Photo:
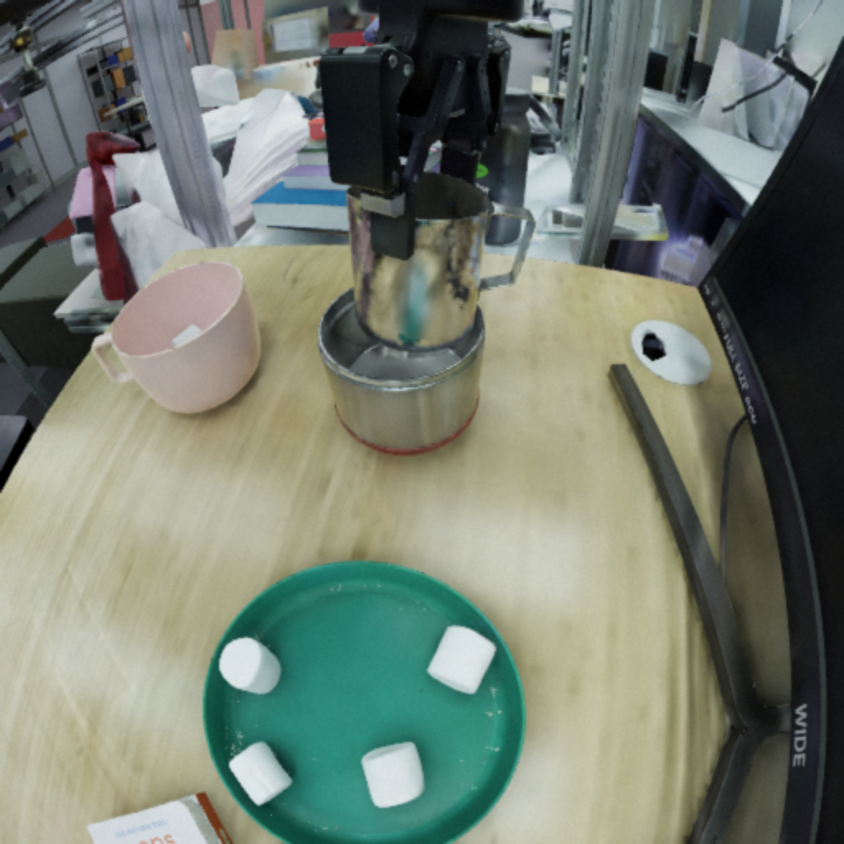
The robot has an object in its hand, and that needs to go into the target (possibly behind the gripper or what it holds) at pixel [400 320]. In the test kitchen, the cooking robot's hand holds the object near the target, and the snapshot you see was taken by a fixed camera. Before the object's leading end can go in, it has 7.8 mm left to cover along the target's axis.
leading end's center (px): [414, 311]
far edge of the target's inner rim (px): [398, 275]
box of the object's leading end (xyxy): [354, 277, 473, 353]
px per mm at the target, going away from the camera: 0.9
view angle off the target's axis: 51°
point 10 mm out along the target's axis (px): [399, 308]
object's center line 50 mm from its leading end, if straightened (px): [411, 246]
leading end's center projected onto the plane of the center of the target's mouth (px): [415, 320]
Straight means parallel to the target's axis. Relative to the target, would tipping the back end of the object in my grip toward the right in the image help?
No
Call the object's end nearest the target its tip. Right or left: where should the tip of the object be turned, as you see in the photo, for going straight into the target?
right
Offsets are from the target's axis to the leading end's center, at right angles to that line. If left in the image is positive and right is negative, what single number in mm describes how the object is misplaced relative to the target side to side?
-9.9 mm
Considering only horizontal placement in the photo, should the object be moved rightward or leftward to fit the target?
It should be moved leftward.
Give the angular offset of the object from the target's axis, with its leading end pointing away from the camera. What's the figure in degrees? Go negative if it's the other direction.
1
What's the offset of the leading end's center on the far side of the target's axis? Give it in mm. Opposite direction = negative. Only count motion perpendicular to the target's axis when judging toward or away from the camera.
-1.1
